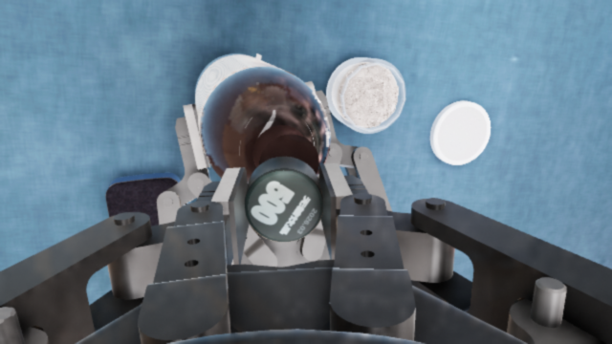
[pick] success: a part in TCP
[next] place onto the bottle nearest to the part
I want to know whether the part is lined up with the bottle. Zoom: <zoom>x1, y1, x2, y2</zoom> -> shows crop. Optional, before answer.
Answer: <zoom>200, 90, 400, 290</zoom>
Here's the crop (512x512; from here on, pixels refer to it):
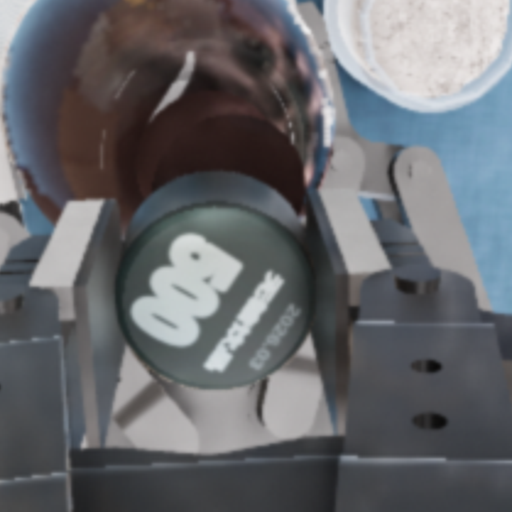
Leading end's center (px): (215, 260)
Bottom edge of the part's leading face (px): (217, 345)
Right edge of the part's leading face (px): (309, 258)
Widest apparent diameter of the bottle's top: 158 px
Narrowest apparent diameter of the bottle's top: 147 px
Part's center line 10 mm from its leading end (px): (216, 286)
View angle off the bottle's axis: 21°
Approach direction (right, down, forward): [-0.26, -0.30, 0.92]
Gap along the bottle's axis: 5.1 mm
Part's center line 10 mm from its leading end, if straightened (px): (230, 284)
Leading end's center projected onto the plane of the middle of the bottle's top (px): (208, 248)

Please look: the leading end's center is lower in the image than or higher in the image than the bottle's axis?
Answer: Lower

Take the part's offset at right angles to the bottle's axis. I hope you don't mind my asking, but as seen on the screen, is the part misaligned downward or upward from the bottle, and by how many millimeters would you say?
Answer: Downward, 9.0 mm

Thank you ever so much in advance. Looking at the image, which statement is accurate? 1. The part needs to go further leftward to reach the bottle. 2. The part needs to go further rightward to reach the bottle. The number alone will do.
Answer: 2

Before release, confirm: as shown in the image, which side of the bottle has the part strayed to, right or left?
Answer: Left
